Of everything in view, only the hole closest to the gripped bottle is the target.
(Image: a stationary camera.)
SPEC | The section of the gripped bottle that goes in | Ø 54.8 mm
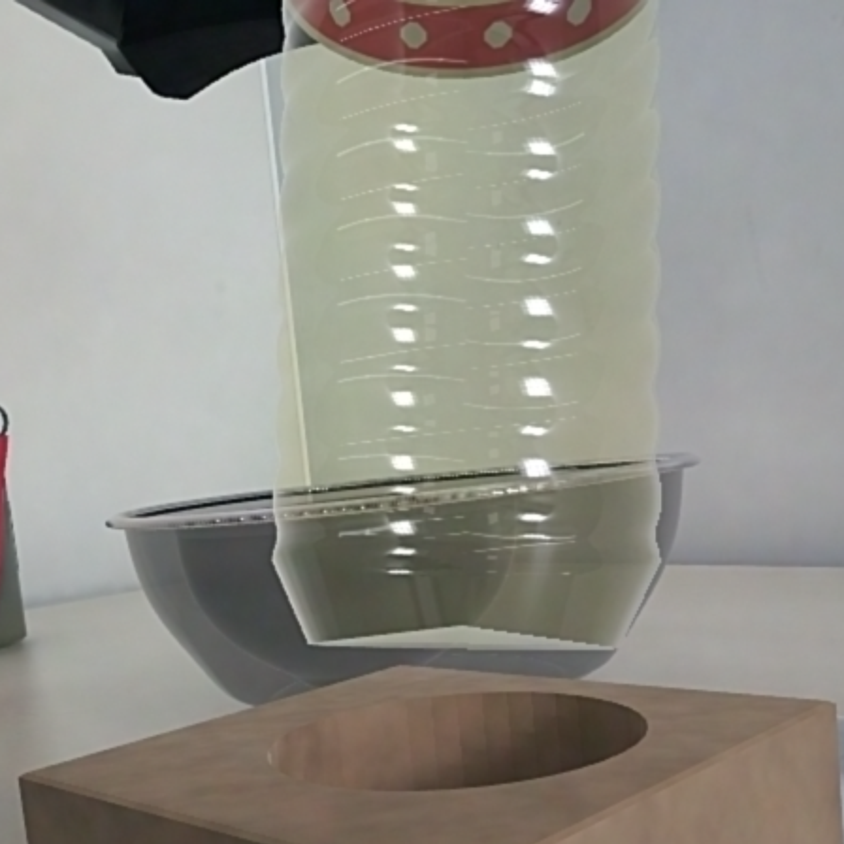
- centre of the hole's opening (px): (454, 734)
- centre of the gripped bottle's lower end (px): (461, 646)
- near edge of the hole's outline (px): (457, 789)
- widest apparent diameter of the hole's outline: 380 px
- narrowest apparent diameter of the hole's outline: 95 px
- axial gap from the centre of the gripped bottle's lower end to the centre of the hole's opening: 13.7 mm
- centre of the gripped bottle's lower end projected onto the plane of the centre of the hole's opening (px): (470, 739)
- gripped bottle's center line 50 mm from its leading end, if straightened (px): (428, 291)

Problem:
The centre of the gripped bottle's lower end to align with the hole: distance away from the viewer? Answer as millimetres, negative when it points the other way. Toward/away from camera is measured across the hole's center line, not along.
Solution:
+3.7

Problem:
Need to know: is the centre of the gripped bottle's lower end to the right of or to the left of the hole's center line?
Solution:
right

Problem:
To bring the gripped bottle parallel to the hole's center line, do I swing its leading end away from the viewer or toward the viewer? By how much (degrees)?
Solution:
away, 11°

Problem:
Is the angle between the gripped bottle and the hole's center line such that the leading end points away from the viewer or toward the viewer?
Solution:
toward

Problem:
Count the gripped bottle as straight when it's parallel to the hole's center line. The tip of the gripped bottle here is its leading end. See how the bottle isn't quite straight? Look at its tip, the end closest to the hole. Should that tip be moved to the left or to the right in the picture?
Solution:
Right
